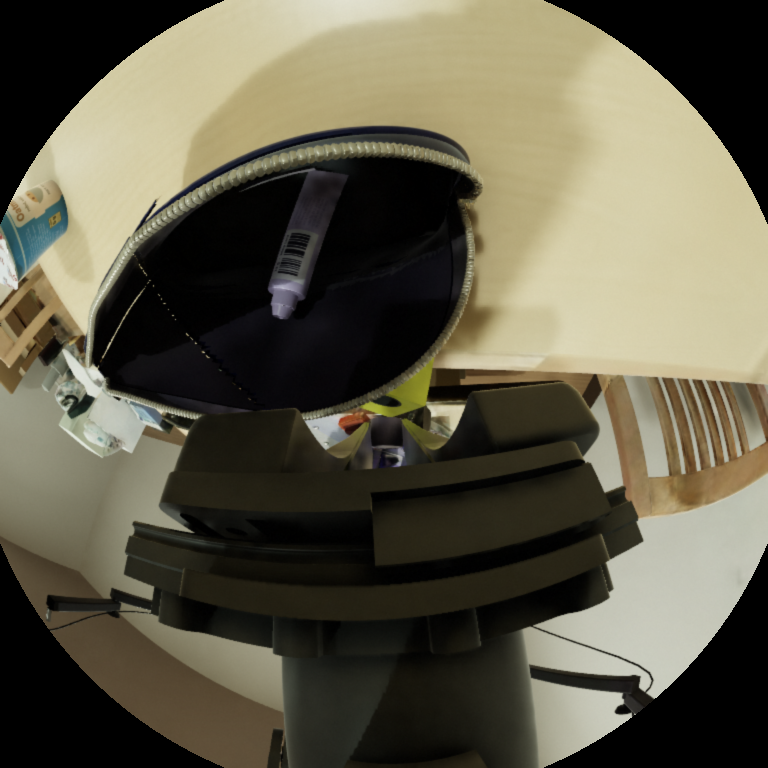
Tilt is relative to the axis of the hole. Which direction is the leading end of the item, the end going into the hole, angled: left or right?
left
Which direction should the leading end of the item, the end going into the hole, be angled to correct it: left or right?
right
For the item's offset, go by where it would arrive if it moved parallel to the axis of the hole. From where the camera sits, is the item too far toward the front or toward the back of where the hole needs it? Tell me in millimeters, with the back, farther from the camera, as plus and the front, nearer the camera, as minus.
-4.4 mm
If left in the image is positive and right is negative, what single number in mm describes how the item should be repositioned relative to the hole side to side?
+4.8 mm
